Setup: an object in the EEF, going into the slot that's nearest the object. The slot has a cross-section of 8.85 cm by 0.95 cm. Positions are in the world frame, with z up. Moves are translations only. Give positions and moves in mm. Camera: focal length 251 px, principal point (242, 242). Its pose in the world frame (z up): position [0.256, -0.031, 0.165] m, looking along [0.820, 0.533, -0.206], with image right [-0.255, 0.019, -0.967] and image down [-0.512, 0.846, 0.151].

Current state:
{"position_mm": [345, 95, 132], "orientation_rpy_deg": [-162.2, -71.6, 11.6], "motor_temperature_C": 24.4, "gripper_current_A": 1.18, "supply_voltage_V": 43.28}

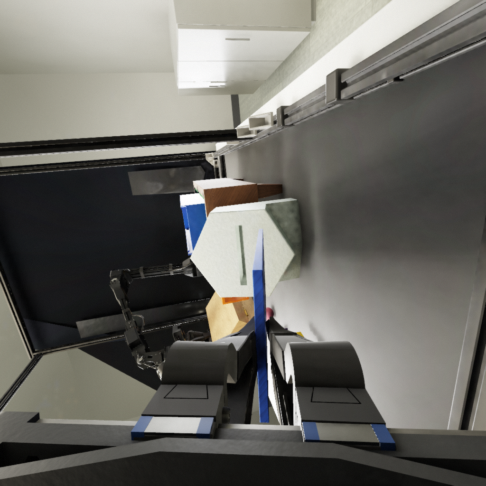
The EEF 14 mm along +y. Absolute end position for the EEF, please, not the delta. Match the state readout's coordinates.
[345, 109, 132]
